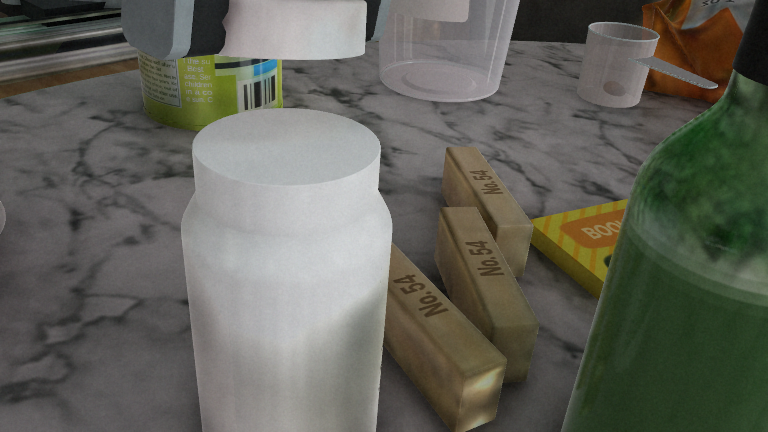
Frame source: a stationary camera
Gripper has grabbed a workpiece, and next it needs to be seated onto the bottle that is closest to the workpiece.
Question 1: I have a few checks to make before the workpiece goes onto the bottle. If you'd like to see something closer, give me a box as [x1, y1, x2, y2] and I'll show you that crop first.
[100, 0, 470, 370]
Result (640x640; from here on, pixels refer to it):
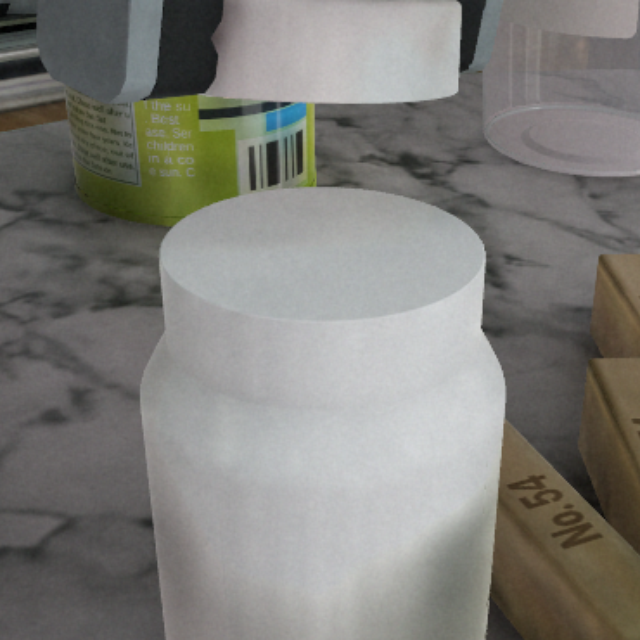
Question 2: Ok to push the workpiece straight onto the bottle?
No. Swing the workpiece's upper end 10° closer to the camera, pivoting on its bottom. Move the workpiece 3 mm right and 36 mm closer to the camera. Then push it straight on.
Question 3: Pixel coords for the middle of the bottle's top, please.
(325,245)
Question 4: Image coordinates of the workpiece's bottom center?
(300,83)
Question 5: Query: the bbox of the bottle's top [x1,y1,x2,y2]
[158, 186, 484, 321]
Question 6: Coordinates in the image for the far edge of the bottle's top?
(323,186)
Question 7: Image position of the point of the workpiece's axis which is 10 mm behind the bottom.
(300,13)
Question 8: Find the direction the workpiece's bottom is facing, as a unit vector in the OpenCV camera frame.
[-0.05, 0.94, 0.34]
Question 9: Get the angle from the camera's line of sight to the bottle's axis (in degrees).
66°
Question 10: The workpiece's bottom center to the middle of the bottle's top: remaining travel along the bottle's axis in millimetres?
10 mm
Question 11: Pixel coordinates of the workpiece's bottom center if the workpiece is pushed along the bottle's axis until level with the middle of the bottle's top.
(302,148)
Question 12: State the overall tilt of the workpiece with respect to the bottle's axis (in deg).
11°
